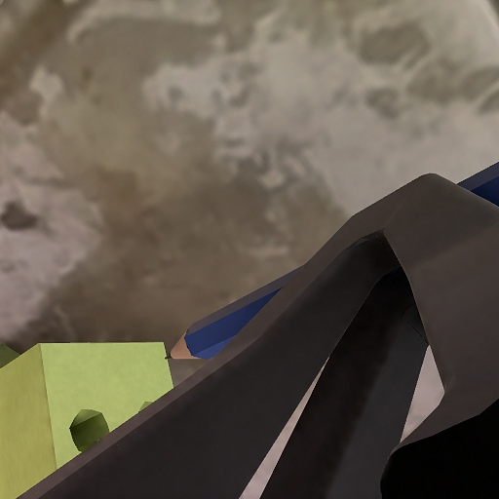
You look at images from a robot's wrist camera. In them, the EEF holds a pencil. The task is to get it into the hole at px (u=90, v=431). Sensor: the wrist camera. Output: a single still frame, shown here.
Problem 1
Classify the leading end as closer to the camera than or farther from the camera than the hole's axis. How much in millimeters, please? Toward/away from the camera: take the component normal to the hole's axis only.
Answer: 0 mm

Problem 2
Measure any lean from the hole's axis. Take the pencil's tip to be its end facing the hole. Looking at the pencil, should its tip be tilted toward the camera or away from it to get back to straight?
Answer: toward

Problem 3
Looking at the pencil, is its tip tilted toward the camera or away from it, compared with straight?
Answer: away

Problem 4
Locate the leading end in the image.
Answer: [165, 358]

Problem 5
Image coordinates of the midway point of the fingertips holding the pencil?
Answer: [413, 223]

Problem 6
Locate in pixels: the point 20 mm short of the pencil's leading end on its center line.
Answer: [229, 326]

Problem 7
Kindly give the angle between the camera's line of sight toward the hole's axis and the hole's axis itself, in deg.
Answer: 35°

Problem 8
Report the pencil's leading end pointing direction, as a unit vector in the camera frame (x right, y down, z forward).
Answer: [-0.68, 0.41, 0.60]

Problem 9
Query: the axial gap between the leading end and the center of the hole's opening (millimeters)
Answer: 33 mm

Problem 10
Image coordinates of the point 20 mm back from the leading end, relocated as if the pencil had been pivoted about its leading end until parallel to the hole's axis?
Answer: [234, 322]

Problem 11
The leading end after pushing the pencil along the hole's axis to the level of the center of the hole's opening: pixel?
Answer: [77, 403]

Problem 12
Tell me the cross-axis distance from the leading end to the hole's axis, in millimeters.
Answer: 7 mm
